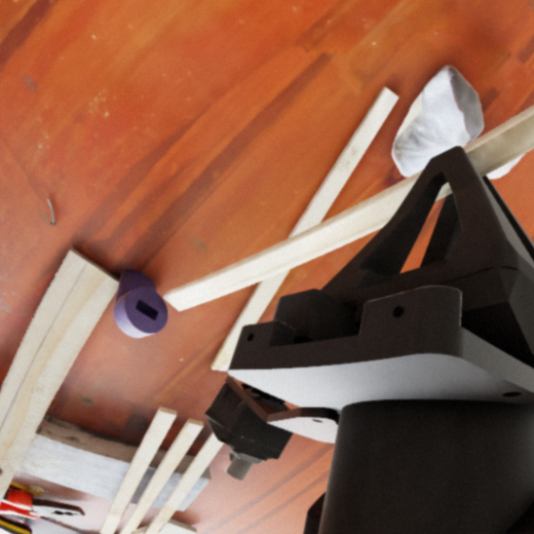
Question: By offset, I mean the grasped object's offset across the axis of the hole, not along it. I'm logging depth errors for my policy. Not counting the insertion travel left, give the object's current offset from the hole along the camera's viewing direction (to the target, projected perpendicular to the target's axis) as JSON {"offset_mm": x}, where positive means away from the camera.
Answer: {"offset_mm": 17.1}

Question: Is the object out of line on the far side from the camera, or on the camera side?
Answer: On the far side from the camera, 17.1 mm.

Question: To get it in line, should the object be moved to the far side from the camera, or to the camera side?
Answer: To the camera side, 17.1 mm.

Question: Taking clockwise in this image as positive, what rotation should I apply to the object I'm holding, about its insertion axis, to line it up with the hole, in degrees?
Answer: -9°

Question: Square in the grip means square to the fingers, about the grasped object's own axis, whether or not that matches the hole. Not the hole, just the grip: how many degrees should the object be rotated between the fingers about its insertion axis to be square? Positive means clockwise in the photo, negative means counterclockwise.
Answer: -9°

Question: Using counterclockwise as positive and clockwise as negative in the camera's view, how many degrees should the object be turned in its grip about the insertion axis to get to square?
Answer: +9°
